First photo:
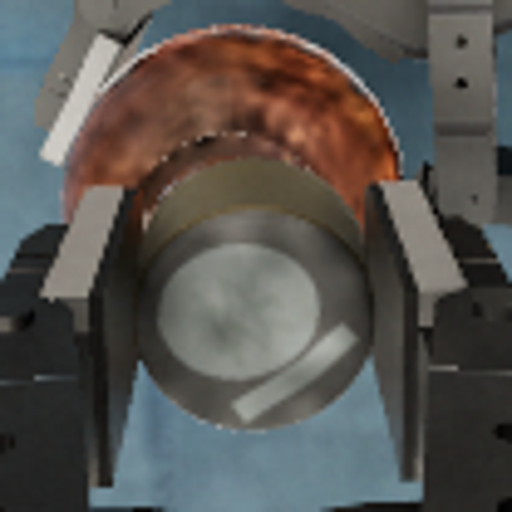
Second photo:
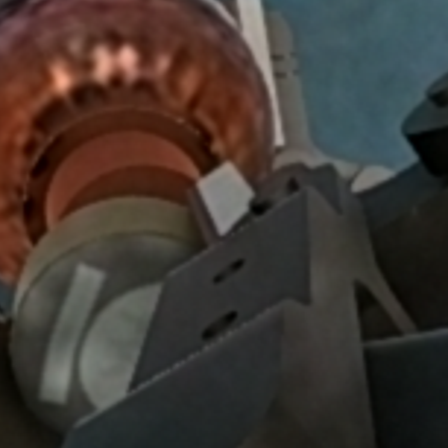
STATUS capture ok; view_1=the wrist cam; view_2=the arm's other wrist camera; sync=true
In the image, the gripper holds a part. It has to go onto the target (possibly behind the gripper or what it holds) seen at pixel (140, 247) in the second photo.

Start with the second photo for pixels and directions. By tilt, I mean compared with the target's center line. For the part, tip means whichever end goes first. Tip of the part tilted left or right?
Right

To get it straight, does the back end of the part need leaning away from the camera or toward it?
Away from the camera

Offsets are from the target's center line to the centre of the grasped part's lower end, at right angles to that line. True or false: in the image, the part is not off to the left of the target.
False

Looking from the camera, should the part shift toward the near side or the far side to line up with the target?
Near side

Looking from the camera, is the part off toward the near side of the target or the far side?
Far side
